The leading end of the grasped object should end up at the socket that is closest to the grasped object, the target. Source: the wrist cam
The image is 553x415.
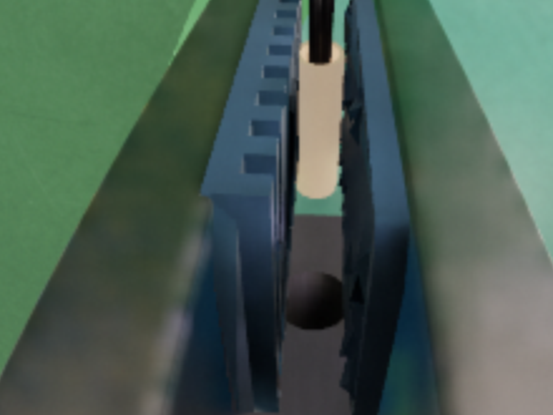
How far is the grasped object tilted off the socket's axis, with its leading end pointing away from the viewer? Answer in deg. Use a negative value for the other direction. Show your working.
Leading end at [315, 189]
20 mm back along its center line: [319, 73]
If it were straight, that would be at [318, 66]
The difference has a component of 7.0 px toward the viewer
At about 4.41 px/mm, that's 7.0 / 4.41 = 1.6 mm
Its tail end leans asin(1.6 / 20) = 5° that way, so its leading end points away from the viewer
Answer: 5
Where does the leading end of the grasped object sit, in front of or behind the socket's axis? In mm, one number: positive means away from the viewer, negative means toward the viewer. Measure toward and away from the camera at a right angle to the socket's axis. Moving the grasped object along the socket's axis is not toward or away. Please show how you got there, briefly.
Leading end at [315, 189], socket at [313, 299]
Gap along the axis ≈ 20.1 mm
Pushed straight in, it lands at [314, 278]
Its miss has a component of 21.5 px away from the viewer
Scale that way ≈ 4.88 px/mm
Offset = 21.5 / 4.88 = 4.4 mm
Answer: 4.4
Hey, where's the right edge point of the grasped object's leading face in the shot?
[336, 189]
